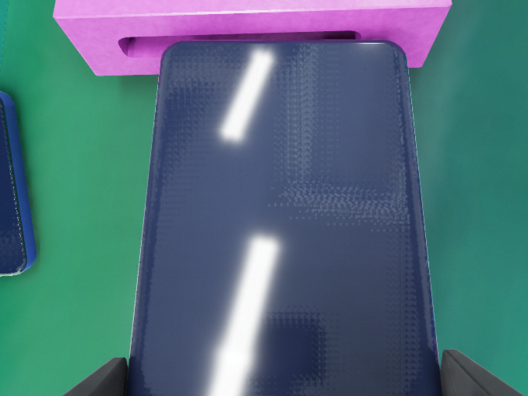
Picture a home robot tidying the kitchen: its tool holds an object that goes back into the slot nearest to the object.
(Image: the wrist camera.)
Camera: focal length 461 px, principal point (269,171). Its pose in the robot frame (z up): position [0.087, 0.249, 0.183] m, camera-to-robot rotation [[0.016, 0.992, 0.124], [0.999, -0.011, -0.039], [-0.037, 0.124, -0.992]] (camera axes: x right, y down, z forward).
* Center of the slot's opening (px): (239,44)
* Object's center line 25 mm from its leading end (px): (282,119)
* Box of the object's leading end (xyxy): [169, 36, 397, 53]
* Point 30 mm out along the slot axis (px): (237,131)
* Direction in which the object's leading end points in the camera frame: [0.01, -0.94, 0.34]
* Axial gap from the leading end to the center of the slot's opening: 2.8 mm
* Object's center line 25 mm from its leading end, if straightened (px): (284,118)
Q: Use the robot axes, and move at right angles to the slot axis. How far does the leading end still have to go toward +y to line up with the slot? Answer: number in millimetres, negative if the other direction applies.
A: -13.7
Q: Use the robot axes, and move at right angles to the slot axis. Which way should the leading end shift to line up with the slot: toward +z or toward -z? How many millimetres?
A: 2.9 mm -z
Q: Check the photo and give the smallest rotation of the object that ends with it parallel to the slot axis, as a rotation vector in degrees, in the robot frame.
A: [0, 0, 1]
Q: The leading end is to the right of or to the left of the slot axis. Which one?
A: Right
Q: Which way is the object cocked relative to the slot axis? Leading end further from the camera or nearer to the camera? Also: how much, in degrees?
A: 0.5° nearer
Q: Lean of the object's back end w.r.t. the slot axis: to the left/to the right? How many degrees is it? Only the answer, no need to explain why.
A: 0.8° left
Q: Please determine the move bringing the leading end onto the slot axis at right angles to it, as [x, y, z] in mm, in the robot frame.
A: [1.6, -13.7, -2.9]
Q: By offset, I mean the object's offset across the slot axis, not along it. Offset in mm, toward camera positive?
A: 4.1 mm
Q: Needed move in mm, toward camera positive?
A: -4.1 mm
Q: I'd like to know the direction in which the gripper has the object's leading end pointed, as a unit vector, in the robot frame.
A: [-0.89, 0.01, -0.45]
